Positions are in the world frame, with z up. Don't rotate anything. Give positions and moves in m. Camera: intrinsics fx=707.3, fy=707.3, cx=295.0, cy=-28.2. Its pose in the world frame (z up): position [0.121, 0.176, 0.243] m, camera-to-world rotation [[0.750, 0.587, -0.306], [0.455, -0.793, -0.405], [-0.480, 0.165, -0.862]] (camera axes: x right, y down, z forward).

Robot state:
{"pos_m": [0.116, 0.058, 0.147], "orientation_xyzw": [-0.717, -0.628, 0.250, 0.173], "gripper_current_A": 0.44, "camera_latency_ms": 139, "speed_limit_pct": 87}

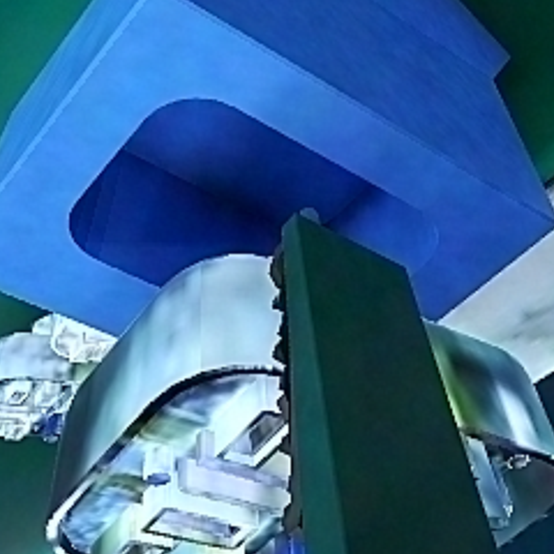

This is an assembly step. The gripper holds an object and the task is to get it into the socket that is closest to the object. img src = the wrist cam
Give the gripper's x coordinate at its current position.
0.116 m
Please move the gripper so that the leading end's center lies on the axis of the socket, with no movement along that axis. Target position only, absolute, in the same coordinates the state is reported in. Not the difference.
[0.111, 0.055, 0.150]
